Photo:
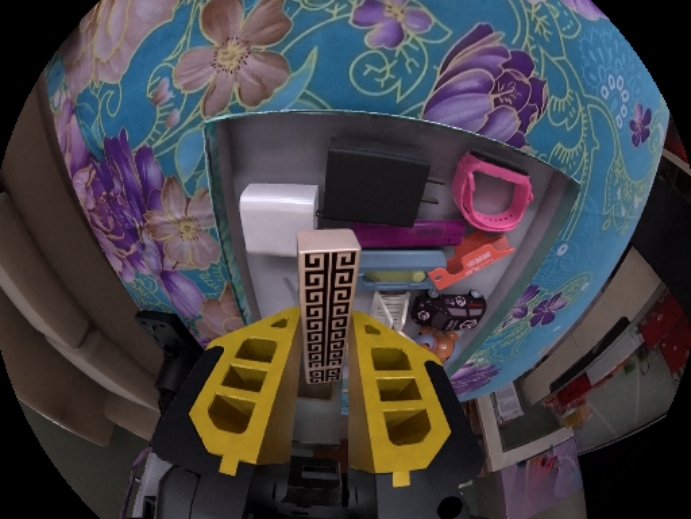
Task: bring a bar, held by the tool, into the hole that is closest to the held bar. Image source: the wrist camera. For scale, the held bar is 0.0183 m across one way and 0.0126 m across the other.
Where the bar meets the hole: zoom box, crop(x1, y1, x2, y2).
crop(250, 270, 420, 440)
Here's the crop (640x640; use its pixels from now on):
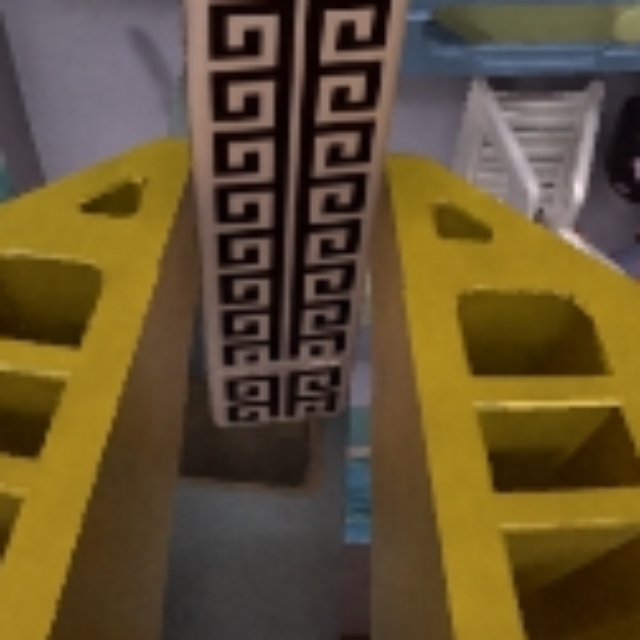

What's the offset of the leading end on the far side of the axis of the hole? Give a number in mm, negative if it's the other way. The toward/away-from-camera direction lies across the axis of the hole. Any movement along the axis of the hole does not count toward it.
3.1

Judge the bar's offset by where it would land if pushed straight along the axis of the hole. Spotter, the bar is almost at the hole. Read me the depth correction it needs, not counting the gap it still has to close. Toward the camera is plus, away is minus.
+3.1 mm

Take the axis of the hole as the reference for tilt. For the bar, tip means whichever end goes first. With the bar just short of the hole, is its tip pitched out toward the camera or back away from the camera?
Out toward the camera

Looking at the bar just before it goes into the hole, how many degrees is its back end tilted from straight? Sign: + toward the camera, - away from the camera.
-5.1°

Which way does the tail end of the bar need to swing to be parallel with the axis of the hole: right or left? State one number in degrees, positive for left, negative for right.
0.3

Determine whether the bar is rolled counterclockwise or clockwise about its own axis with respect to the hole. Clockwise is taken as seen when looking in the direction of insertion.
Counterclockwise

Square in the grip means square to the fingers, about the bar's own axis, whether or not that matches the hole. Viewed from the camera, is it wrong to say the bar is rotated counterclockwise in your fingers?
No
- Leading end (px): (273, 386)
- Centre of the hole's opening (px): (240, 434)
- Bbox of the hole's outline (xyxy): [162, 381, 314, 488]
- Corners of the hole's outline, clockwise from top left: (176, 381), (314, 394), (308, 488), (162, 474)
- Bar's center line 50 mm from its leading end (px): (279, 145)
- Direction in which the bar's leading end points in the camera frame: [-0.08, 0.82, 0.57]
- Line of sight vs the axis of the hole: 20.2°
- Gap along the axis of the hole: 11.4 mm
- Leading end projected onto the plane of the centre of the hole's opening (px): (272, 415)
